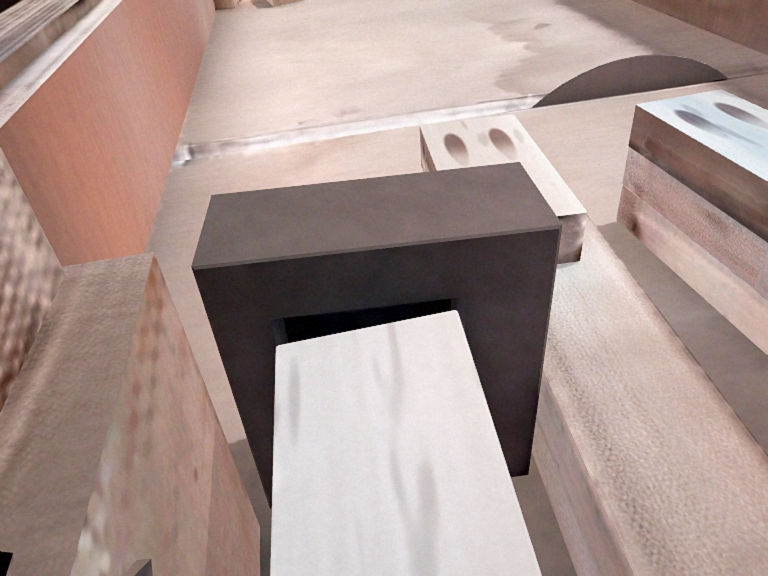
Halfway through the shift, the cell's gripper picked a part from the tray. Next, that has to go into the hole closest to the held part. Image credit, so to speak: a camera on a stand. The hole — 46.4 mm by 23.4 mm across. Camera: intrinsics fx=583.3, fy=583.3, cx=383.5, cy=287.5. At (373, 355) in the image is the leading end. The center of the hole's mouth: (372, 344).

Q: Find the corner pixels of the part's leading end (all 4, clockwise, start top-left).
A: (275, 344), (457, 308), (462, 364), (297, 397)
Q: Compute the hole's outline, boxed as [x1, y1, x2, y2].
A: [270, 296, 465, 388]
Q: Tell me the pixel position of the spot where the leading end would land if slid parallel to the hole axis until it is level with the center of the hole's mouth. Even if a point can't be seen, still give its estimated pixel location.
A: (371, 344)
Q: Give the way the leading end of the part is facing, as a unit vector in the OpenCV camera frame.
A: [-0.12, -0.65, 0.75]
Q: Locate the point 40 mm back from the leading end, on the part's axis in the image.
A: (395, 509)
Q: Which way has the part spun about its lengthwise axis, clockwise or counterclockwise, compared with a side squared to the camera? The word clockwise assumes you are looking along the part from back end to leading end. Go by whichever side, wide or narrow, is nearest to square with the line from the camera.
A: Counterclockwise
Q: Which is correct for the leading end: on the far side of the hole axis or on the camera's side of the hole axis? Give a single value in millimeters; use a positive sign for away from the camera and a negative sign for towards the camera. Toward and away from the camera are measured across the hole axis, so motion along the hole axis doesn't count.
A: -0.1
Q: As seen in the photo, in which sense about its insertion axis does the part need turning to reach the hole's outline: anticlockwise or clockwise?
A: clockwise
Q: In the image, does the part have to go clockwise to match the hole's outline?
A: Yes.
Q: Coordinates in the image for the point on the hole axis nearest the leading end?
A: (374, 355)
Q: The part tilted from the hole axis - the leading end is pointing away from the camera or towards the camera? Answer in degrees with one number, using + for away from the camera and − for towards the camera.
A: -4
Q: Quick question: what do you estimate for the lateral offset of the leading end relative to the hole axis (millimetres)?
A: 0.2 mm
